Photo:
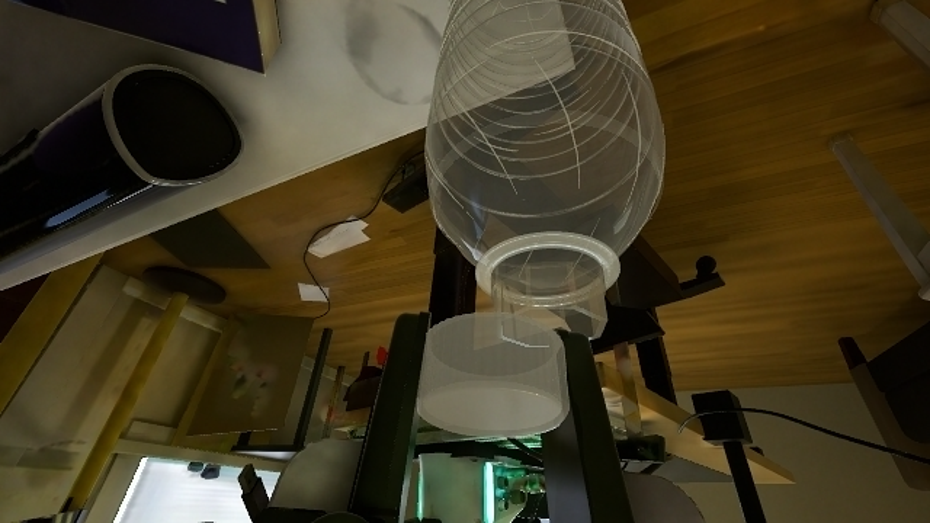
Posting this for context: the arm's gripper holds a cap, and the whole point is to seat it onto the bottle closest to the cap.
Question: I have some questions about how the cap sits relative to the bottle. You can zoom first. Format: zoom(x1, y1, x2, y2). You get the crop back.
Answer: zoom(320, 183, 660, 523)
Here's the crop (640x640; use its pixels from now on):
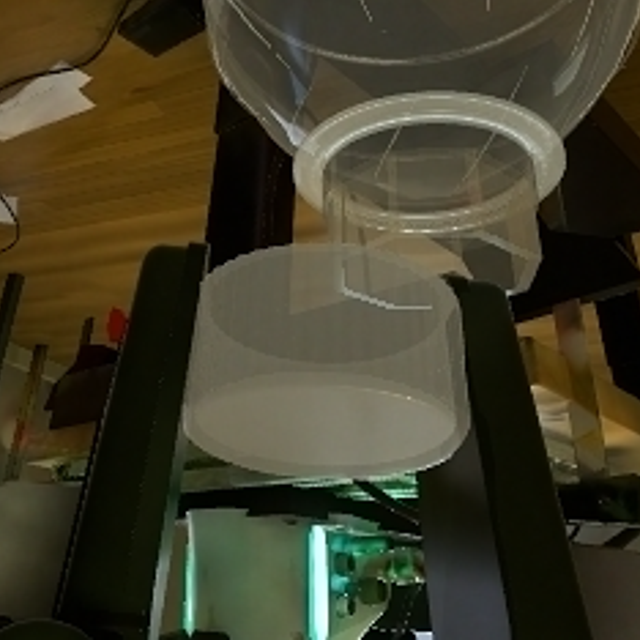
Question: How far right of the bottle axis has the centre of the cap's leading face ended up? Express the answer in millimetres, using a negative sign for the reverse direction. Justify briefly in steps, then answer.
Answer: Leading end at [324, 314], bottle at [431, 275]
Gap along the axis ≈ 4.7 mm
Pushed straight on, it lands at [324, 274]
Its miss has a component of 107.0 px left
Scale that way ≈ 8.97 px/mm
Offset = 107.0 / 8.97 = 11.9 mm
Final answer: -11.9
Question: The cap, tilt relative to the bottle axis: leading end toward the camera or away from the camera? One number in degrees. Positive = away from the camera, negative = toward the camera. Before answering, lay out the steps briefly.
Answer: If it were straight, the cap would be seen about 71° from end-on
It's seen about 62° from end-on
Its back end leans 71 - 62 = 9° toward the camera, so its leading end points away from the camera
Final answer: +9
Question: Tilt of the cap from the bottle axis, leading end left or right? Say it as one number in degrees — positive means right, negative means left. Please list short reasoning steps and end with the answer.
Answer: Leading end at [324, 314]
10 mm back along its center line: [323, 404]
If it were straight, that would be at [322, 408]
The difference has a component of 1.6 px right
At about 9.8 px/mm, that's 1.6 / 9.8 = 0.2 mm
Its back end leans asin(0.2 / 10) = 1° that way, so its leading end points left
Final answer: -1
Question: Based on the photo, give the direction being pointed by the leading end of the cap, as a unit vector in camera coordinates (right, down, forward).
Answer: [0.05, -0.76, 0.65]
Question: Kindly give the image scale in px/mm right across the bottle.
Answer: 9.1
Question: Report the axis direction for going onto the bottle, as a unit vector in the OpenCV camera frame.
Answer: [0.05, -0.85, 0.53]
